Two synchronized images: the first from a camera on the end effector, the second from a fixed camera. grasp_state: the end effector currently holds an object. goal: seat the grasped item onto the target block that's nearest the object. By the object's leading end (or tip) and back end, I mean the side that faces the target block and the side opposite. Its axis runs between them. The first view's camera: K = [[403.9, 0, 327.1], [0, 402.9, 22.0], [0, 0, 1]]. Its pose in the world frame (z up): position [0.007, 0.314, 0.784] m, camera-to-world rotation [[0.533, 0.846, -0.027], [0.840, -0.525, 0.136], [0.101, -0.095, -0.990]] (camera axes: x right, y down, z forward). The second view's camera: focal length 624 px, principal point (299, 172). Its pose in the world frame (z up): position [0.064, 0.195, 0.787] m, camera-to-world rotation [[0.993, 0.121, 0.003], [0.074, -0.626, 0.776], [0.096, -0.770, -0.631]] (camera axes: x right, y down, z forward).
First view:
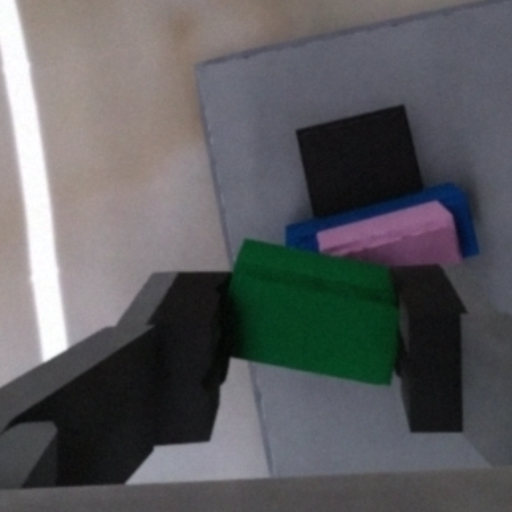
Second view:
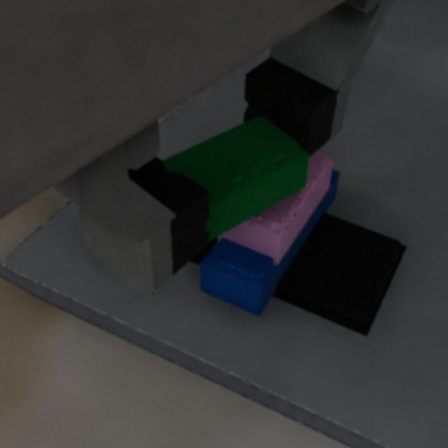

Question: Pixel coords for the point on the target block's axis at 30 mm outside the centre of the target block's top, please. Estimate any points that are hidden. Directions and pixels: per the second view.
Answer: (291, 69)

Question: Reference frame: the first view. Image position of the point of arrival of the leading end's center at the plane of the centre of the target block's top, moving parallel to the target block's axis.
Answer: (310, 275)

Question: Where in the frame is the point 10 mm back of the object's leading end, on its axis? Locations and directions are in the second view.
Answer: (226, 162)

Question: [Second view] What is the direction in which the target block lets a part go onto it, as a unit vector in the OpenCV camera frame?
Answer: [-0.10, 0.77, 0.63]

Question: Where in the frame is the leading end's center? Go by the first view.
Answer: (312, 293)

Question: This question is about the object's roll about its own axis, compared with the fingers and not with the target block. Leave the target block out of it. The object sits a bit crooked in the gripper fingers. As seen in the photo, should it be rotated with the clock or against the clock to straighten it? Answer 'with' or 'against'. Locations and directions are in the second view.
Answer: against

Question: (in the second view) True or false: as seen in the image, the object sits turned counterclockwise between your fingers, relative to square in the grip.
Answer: False

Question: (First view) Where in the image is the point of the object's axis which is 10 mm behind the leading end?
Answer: (312, 325)

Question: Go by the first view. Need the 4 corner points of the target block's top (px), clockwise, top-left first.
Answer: (326, 257), (452, 223), (466, 285), (339, 322)

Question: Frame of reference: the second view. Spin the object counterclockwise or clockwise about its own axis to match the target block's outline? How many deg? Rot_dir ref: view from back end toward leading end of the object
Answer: Counterclockwise, 24 deg

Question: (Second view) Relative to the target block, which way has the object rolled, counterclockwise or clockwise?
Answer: Clockwise

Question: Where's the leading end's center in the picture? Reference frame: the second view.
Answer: (226, 197)

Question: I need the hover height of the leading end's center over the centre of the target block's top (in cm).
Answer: 0.66 cm

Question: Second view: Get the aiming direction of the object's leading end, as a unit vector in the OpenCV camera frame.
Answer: [-0.07, 0.74, 0.67]

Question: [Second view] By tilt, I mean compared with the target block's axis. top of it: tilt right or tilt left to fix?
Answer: right

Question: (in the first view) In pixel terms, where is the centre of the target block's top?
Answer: (397, 271)

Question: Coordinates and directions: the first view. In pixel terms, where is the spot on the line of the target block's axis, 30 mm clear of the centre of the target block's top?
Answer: (451, 373)

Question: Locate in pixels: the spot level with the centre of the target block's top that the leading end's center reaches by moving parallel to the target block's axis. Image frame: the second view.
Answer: (225, 219)

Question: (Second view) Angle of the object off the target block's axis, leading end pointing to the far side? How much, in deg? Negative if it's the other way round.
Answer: 3

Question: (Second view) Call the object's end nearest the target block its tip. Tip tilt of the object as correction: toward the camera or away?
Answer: As correction, the tip should be tilted 3° toward the camera.

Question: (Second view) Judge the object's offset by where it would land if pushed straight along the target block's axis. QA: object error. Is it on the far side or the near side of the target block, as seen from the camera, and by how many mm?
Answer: Near side, 15.6 mm

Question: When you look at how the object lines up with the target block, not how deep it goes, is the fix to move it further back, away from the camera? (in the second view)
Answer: Yes

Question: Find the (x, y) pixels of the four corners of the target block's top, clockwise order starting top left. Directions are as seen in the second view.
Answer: (281, 137), (330, 155), (279, 226), (223, 204)

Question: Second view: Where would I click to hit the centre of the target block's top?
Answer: (280, 178)

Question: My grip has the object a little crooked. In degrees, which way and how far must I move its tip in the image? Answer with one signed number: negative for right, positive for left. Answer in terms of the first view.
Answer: 4°

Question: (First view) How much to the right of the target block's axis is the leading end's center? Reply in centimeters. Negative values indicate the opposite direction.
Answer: -1.86

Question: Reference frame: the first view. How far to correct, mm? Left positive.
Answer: -18.6 mm
